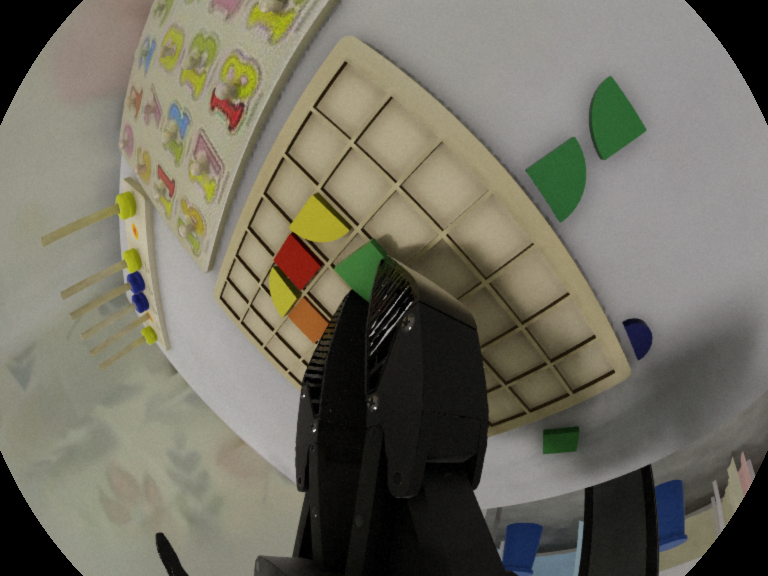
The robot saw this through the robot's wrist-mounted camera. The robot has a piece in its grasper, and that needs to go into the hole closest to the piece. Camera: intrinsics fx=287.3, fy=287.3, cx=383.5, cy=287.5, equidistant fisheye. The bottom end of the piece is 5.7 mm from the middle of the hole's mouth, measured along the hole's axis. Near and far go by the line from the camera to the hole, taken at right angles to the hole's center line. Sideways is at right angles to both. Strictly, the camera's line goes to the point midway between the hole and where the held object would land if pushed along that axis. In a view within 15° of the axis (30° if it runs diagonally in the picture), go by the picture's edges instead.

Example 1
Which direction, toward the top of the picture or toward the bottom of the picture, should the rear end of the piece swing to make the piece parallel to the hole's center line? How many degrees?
up, 11.2°

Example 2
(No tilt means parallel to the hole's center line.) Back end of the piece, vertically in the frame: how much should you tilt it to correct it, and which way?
11.2°, up

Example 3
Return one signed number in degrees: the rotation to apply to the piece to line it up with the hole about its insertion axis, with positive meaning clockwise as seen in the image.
-9.8

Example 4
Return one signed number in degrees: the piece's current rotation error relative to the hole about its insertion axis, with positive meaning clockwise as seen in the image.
9.8

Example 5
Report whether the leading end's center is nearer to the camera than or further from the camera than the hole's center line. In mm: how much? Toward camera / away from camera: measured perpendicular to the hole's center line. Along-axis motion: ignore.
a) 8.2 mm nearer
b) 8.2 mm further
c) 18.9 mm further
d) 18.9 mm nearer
a

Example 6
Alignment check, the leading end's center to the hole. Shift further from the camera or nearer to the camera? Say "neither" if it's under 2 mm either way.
further

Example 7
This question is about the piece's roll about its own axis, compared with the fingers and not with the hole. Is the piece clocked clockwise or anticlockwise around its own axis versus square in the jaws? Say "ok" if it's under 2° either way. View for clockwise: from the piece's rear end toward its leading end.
clockwise
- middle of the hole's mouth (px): (361, 268)
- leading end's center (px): (372, 271)
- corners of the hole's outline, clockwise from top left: (357, 232), (396, 272), (364, 301), (329, 265)
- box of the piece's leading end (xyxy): [336, 237, 409, 299]
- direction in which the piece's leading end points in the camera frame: [0.25, -0.59, 0.77]
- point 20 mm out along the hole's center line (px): (342, 285)
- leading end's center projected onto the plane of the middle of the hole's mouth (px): (376, 266)
